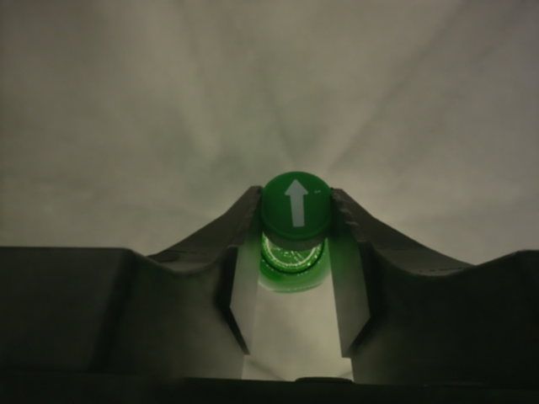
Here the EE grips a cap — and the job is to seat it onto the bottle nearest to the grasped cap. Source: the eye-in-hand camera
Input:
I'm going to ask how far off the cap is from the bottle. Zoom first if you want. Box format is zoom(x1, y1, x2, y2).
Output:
zoom(200, 170, 390, 360)
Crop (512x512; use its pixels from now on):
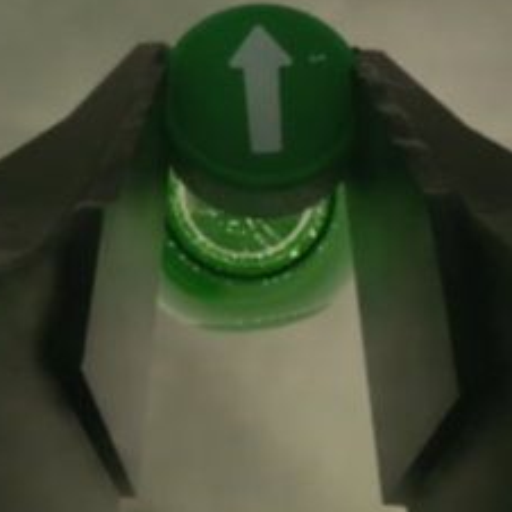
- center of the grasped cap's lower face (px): (260, 126)
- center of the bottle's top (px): (247, 186)
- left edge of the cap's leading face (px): (161, 126)
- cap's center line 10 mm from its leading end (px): (261, 96)
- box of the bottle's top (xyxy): [169, 109, 325, 265]
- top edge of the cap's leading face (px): (258, 40)
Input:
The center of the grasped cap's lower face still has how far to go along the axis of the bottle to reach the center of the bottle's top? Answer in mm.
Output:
Hard to tell when looking along the axis: probably 0 to 14 mm. A look from the side would help.
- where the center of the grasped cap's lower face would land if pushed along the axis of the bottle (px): (258, 132)
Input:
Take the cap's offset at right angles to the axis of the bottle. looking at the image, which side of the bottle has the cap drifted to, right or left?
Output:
right
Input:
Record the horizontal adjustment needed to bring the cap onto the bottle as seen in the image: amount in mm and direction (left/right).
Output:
2.0 mm left
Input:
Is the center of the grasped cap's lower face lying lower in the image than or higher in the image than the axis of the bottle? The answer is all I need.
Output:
higher
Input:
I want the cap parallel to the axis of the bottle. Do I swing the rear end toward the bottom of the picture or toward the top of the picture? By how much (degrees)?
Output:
19° down
